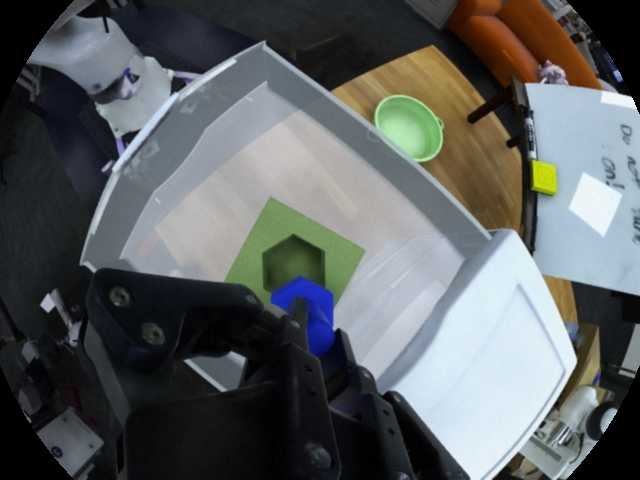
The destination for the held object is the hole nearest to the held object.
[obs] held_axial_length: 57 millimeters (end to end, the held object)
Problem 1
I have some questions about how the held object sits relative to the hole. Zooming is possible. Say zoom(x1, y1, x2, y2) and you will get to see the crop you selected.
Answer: zoom(180, 180, 430, 430)
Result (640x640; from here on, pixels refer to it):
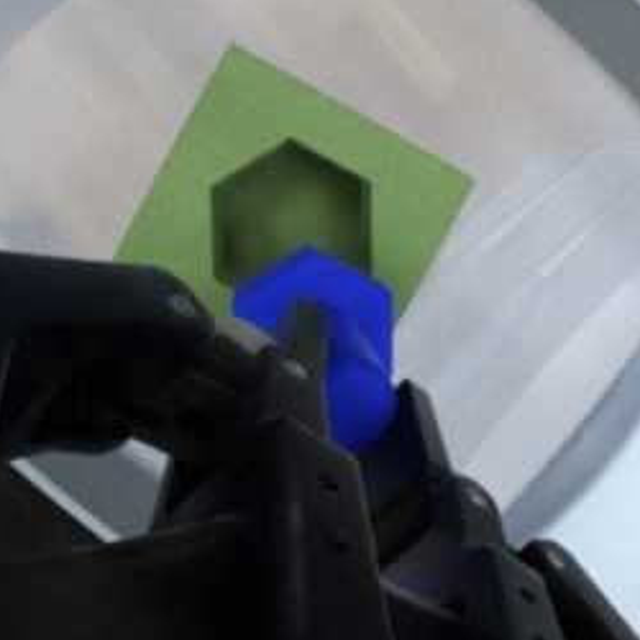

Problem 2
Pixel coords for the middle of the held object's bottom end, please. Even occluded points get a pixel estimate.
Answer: (309, 327)

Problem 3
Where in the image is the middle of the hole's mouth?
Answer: (291, 230)

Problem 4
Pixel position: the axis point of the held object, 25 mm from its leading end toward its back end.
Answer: (322, 357)

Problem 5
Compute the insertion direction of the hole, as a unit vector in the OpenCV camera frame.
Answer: [-0.11, 0.03, 0.99]

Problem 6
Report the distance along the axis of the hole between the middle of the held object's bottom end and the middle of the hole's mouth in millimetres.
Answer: Unclear from nearly end-on: roughly 0 to 7 mm. A side view would help.

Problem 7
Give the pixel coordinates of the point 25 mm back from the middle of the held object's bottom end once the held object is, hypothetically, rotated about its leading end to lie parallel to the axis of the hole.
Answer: (312, 352)

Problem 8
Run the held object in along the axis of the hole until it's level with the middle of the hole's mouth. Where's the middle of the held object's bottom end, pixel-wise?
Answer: (309, 323)

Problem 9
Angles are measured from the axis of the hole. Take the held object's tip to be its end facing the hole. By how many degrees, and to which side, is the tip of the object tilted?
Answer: 6° to the left

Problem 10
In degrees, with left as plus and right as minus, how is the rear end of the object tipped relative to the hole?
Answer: -6°

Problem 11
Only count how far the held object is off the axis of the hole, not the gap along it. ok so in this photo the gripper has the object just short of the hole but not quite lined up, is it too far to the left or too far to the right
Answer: too far to the right

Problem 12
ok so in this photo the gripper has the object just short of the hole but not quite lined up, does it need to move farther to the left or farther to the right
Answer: farther to the left

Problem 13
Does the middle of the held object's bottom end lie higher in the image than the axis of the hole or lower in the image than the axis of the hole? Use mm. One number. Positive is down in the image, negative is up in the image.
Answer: 27.9

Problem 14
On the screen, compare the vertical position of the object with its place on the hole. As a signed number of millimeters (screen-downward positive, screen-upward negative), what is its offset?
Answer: +27.9 mm

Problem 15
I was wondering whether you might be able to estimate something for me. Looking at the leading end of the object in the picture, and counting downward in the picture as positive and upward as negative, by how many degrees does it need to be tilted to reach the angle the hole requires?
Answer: +3°

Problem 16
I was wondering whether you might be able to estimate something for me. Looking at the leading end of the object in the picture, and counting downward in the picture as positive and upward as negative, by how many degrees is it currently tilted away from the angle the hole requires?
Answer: -3°
